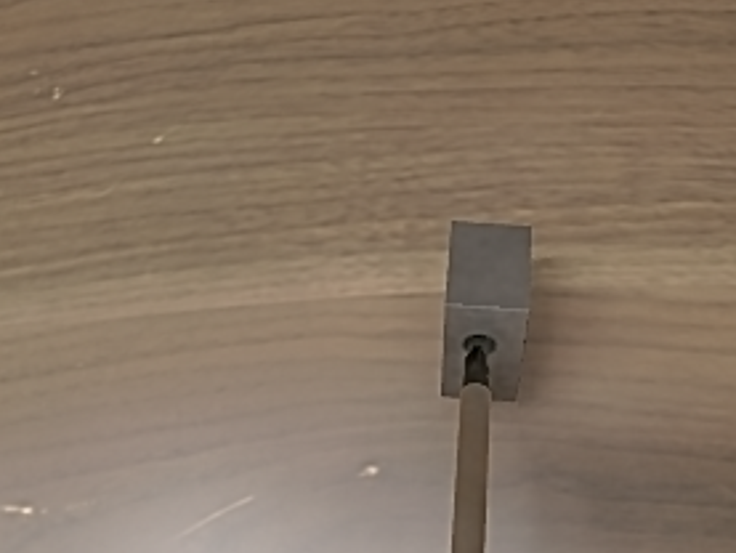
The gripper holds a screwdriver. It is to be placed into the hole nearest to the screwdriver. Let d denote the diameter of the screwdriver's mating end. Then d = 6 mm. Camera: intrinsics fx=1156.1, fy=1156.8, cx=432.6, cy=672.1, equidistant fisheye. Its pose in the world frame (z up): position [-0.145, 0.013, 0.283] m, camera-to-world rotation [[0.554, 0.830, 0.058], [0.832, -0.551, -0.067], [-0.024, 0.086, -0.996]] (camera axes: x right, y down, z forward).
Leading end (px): (477,347)
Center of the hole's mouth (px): (479,344)
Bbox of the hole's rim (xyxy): [463, 334, 495, 354]
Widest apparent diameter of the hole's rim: 32 px
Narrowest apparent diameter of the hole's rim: 20 px
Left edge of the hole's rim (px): (462,344)
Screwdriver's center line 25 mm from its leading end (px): (473,433)
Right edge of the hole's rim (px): (495,345)
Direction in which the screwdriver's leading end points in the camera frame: [0.06, -0.85, 0.53]
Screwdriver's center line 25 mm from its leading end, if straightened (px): (472,447)
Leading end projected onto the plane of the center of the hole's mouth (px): (478,346)
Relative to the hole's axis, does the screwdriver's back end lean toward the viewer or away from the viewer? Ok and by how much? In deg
Toward, 10°
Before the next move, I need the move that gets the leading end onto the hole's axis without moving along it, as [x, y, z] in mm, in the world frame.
[-0.1, 0.3, 0.5]
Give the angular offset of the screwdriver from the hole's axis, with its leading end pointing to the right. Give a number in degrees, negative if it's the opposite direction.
0
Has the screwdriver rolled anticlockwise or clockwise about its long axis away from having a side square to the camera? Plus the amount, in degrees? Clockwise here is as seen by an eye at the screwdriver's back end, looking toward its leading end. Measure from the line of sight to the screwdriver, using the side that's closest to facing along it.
Hard to tell from this view: probably between 1° anticlockwise and 36° anticlockwise. A closer look or another angle would help.
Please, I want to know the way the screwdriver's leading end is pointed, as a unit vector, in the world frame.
[-0.64, 0.48, -0.60]
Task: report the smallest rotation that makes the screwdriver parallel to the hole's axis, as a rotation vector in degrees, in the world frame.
[6, 8, 0]
